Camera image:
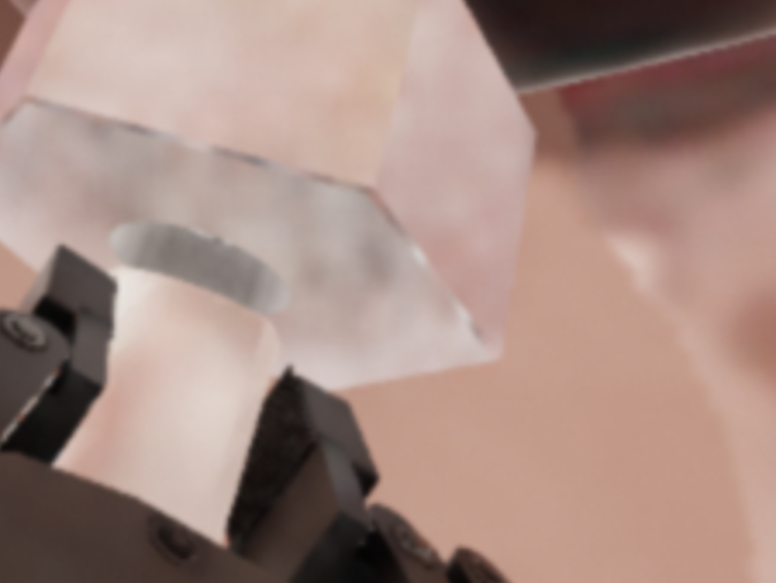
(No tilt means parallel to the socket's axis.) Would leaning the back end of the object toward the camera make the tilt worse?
No
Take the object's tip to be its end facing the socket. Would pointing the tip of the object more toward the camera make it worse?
Yes
